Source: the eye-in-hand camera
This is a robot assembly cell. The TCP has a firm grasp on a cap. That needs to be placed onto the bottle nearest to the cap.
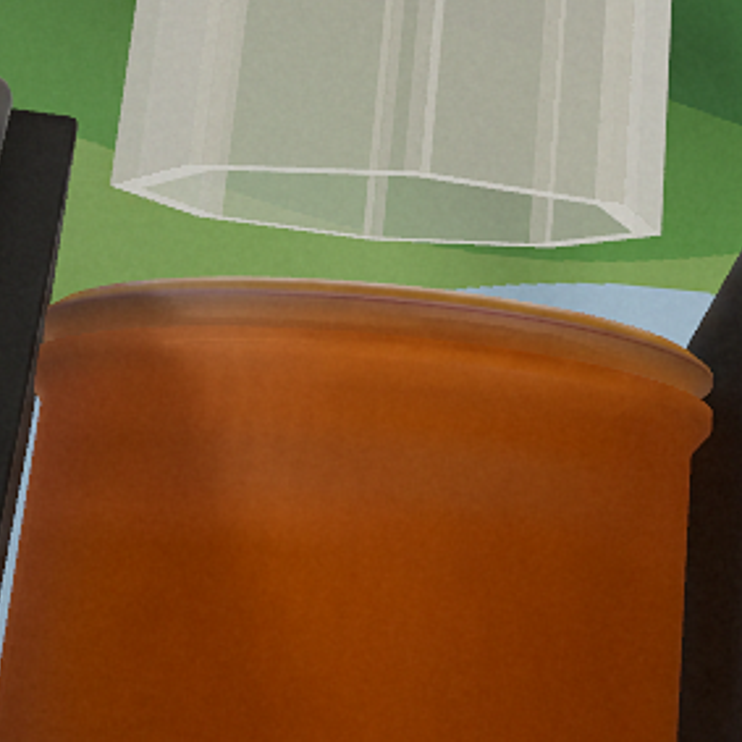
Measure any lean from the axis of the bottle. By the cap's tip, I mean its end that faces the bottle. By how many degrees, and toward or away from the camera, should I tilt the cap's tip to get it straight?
6 degrees, toward the camera.

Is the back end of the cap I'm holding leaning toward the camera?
Yes.
